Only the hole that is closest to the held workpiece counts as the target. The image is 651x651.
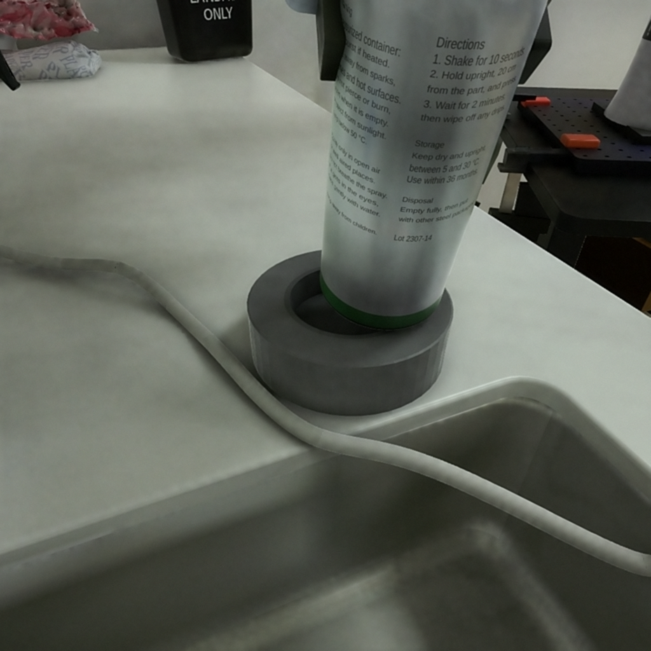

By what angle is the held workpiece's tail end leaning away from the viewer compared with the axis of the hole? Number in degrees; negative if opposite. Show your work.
If it were straight, the held workpiece would be seen about 57° from end-on
It's seen about 45° from end-on
Its tail end leans 57 - 45 = 12° toward the viewer, so its leading end points away from the viewer
Answer: -12

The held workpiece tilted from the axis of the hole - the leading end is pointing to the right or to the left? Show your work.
Leading end at [379, 285]
50 mm back along its center line: [395, 211]
If it were straight, that would be at [387, 198]
The difference has a component of 8.1 px to the right
At about 2.13 px/mm, that's 8.1 / 2.13 = 3.8 mm
Its tail end leans asin(3.8 / 50) = 4° that way, so its leading end points to the left
Answer: Left
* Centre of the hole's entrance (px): [349, 297]
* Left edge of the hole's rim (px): [290, 293]
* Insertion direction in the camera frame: [-0.01, 0.79, 0.61]
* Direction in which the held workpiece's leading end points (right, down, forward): [-0.06, 0.63, 0.77]
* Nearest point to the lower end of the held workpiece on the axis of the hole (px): [350, 284]
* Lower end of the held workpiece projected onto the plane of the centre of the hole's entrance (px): [378, 298]
